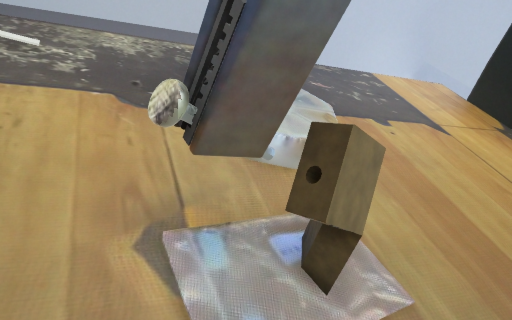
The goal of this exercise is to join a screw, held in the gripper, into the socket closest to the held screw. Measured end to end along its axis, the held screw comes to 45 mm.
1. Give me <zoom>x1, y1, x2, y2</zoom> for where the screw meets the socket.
<zoom>230, 110, 340, 220</zoom>
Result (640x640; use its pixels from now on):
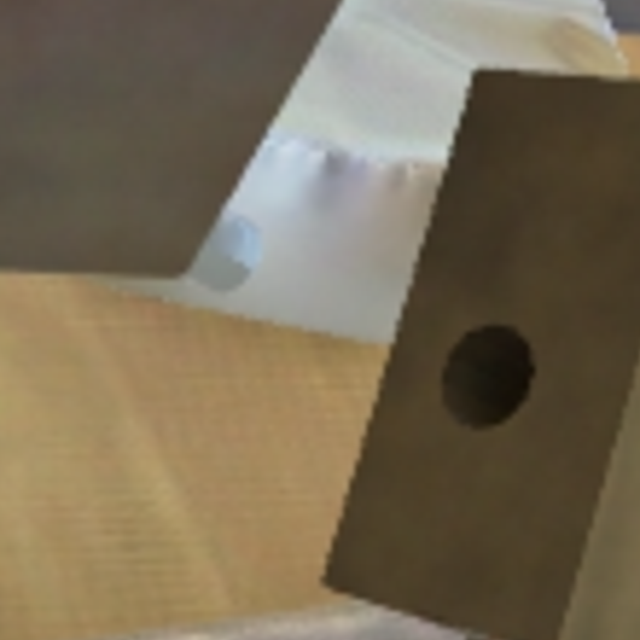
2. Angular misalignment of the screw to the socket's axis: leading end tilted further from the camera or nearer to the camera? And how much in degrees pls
Unclear from this view: probably between 11 deg nearer and 21 deg further. I'd look again from closer, or from another side.
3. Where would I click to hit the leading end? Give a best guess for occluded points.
(232, 256)
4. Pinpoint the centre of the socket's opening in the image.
(486, 376)
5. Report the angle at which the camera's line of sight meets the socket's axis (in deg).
37 deg
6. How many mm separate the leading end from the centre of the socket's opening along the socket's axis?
26.4 mm
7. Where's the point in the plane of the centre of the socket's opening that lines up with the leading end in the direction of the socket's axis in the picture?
(486, 379)
